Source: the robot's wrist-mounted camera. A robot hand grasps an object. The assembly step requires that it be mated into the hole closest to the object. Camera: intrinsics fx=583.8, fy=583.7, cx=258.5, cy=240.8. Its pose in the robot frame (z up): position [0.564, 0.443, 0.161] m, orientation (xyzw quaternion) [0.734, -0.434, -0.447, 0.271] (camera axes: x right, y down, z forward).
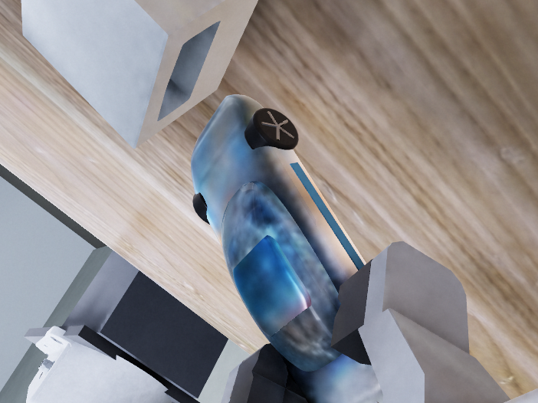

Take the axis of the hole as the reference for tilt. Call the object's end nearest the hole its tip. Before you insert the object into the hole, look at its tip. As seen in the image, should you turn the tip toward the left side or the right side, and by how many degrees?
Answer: The left side, 12 degrees
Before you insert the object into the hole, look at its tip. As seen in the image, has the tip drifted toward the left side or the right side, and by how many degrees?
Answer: The right side, 12 degrees
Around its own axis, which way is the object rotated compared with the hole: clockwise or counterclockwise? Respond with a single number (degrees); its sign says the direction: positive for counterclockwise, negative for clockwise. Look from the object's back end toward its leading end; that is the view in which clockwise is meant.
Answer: -18
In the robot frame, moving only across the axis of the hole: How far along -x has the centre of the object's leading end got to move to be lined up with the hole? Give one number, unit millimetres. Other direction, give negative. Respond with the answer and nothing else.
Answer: 1.4
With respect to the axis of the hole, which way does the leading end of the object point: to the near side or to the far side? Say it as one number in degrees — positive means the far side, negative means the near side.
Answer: 17
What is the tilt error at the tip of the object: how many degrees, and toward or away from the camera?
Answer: 17° away from the camera
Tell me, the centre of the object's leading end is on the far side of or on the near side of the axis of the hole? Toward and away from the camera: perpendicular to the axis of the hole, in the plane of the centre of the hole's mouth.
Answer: near side
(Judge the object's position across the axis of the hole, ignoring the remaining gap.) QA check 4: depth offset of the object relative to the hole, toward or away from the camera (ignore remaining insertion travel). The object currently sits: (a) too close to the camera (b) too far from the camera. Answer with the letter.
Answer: a
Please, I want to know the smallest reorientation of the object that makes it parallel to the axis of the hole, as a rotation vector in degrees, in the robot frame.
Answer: [19, -4, -7]
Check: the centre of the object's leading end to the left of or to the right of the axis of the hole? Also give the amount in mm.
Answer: left, 2.9 mm
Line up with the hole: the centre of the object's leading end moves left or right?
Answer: right
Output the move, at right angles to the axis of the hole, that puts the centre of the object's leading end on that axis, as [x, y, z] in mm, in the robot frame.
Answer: [-1.4, -1.0, -4.1]
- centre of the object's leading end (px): [211, 119]
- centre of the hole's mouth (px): [185, 75]
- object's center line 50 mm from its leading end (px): [317, 296]
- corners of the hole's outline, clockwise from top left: [180, 45], [221, 18], [189, 99], [154, 124]
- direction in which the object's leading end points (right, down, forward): [-0.48, -0.83, 0.28]
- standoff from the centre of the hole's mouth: 13.0 mm
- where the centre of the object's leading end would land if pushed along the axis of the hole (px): [174, 81]
